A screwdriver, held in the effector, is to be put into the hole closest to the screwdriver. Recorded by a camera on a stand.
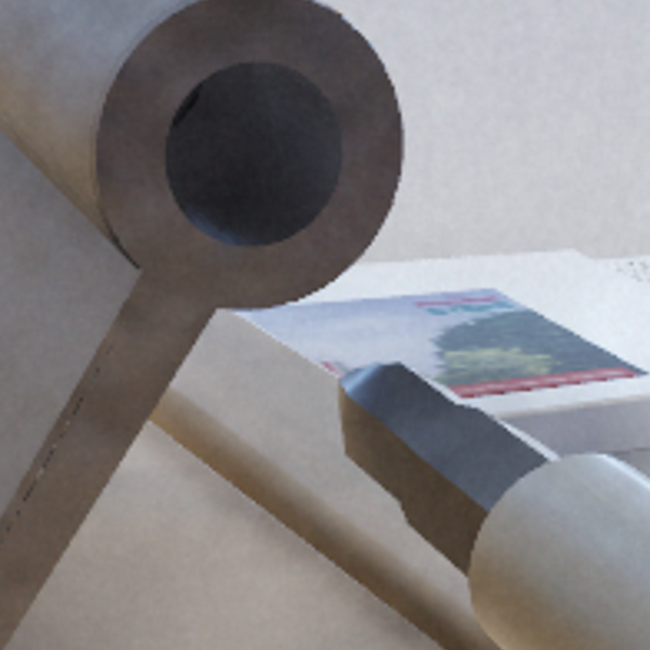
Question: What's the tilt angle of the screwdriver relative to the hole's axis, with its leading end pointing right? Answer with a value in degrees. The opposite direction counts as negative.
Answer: -1

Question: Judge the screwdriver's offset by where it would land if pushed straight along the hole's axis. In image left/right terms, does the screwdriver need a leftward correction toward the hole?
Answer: No

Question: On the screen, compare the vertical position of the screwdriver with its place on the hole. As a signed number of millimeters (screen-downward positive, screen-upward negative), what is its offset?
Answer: +8 mm

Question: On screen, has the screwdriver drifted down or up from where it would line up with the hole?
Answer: Down

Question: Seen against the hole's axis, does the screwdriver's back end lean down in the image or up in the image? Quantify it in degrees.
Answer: 1° up

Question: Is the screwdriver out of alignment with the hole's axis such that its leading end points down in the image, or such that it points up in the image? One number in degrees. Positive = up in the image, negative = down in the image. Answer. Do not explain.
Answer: -1
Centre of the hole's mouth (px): (255, 156)
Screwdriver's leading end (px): (354, 387)
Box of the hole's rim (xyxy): [165, 61, 342, 246]
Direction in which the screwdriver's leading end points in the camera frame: [-0.49, -0.40, 0.77]
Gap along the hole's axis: 14 mm
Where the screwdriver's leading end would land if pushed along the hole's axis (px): (254, 297)
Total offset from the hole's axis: 8 mm
